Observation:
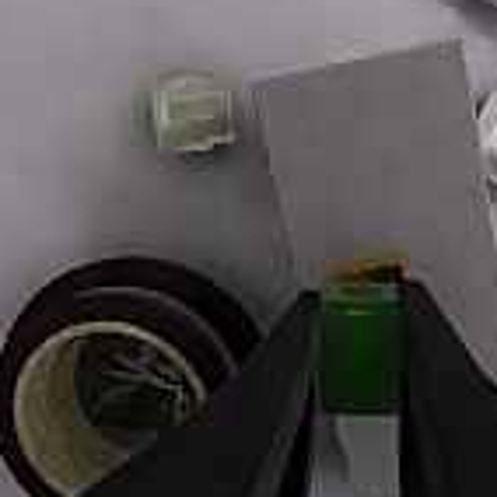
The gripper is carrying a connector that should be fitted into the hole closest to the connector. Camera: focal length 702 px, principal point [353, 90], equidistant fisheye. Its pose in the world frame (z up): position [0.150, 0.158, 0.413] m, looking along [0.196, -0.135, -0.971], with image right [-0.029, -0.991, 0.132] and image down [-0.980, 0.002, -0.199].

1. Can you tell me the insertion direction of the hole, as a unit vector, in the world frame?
[0.35, -0.10, -0.93]
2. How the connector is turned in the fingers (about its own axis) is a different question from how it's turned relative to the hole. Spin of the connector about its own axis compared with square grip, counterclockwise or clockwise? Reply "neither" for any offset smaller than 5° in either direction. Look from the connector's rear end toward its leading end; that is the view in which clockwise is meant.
neither
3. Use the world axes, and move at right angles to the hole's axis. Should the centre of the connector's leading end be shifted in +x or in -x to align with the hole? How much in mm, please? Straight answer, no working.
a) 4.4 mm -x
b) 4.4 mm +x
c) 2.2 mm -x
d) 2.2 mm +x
c
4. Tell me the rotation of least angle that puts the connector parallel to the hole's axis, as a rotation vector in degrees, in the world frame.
[3, -1, 1]
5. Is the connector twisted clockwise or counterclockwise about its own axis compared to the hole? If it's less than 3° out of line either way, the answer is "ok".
Clockwise
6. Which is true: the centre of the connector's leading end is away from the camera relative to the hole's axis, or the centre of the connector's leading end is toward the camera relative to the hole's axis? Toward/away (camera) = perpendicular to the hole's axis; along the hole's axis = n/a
Toward
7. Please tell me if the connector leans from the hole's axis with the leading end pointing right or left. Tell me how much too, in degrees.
3° right
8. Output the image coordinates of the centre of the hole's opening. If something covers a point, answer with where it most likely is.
[376, 322]
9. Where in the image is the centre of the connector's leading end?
[359, 335]
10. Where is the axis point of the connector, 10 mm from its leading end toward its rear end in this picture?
[358, 365]
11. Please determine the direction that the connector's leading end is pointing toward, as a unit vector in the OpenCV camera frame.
[0.03, -0.14, 0.99]
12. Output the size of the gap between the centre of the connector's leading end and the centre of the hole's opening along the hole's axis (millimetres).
9.4
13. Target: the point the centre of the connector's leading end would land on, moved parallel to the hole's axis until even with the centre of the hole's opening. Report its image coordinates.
[357, 311]
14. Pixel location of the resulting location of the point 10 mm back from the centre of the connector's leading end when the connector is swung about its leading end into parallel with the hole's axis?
[362, 365]
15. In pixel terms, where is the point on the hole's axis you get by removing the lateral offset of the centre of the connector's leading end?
[379, 346]
